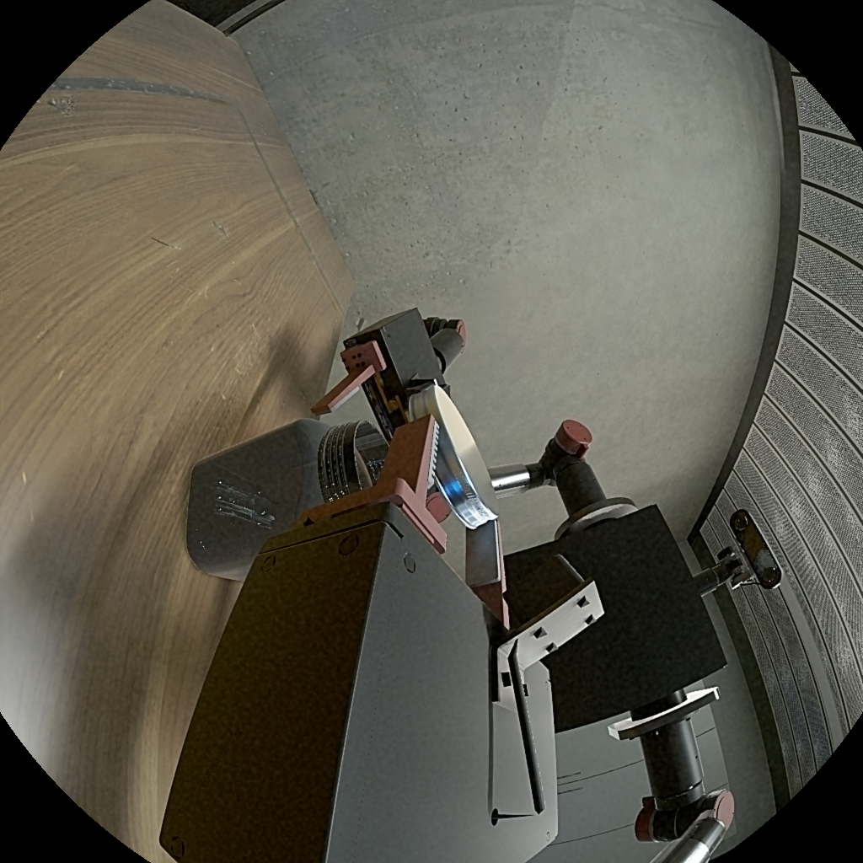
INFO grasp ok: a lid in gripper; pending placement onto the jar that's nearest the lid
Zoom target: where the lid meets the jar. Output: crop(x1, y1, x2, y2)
crop(290, 350, 540, 600)
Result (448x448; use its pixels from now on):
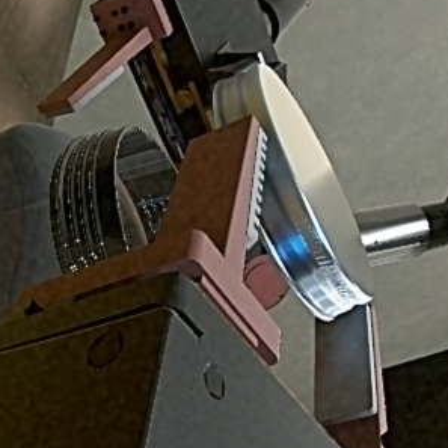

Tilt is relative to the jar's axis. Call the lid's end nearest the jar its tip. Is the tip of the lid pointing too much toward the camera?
No

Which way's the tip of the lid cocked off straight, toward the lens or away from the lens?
Away

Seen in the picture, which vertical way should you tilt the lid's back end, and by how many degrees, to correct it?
Down, 8.0°

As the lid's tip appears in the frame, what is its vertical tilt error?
Tip tilted down

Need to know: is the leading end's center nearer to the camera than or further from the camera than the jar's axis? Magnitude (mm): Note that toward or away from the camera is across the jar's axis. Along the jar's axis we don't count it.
nearer, 0.2 mm

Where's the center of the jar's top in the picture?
(168, 233)

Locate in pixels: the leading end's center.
(277, 201)

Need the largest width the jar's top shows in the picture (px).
231 px

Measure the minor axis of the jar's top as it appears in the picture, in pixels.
74 px

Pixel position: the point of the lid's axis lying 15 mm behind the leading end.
(319, 181)

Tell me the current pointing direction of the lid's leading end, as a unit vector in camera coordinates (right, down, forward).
[-0.88, 0.43, 0.21]

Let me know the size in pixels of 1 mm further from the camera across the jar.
1.0

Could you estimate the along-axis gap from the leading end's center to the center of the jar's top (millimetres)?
37.9 mm

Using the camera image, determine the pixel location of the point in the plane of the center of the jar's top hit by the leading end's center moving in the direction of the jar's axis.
(168, 233)

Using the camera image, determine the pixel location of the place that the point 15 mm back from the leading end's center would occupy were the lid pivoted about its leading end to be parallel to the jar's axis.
(322, 187)
